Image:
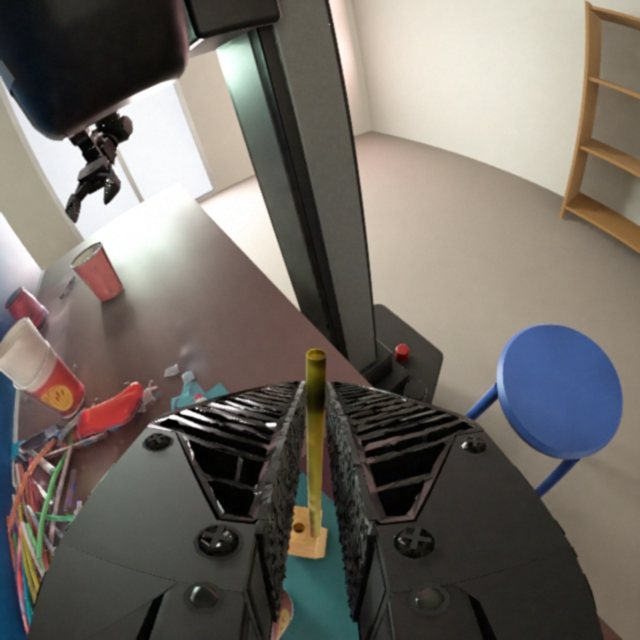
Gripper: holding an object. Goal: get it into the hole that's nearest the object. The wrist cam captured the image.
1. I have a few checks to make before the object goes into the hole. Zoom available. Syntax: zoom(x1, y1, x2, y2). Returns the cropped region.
zoom(270, 490, 370, 590)
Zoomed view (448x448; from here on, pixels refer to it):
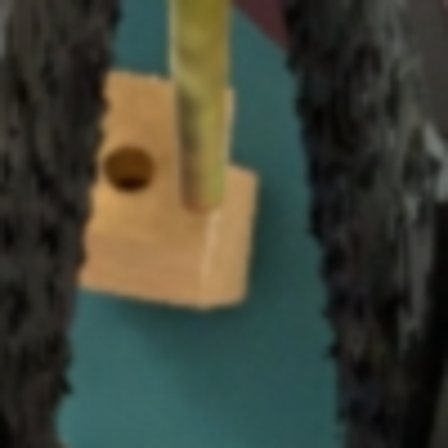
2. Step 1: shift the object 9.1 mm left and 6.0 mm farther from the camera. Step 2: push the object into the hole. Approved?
Not yet. Swing the object's tail end 5.2 deg closer to the camera, pivoting on its leading end. Then make that move, and push it straight in.
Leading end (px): (200, 194)
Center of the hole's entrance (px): (129, 169)
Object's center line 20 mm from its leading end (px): (201, 131)
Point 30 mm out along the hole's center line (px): (120, 88)
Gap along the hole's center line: 5.7 mm
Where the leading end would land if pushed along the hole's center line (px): (200, 207)
